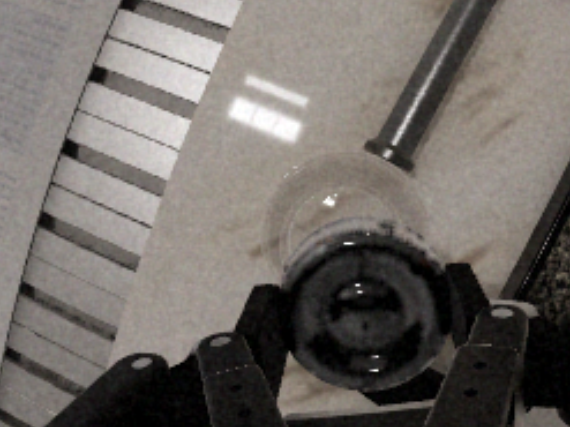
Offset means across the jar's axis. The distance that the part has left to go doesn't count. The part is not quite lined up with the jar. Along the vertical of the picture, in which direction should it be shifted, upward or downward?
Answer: Upward

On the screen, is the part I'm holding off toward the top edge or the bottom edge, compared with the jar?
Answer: bottom

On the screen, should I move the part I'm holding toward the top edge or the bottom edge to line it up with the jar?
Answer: top

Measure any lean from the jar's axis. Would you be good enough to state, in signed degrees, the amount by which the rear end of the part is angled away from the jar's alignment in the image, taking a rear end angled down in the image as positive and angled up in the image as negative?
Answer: +11°

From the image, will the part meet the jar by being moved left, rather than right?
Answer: Yes

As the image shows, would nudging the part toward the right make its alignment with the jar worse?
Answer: Yes
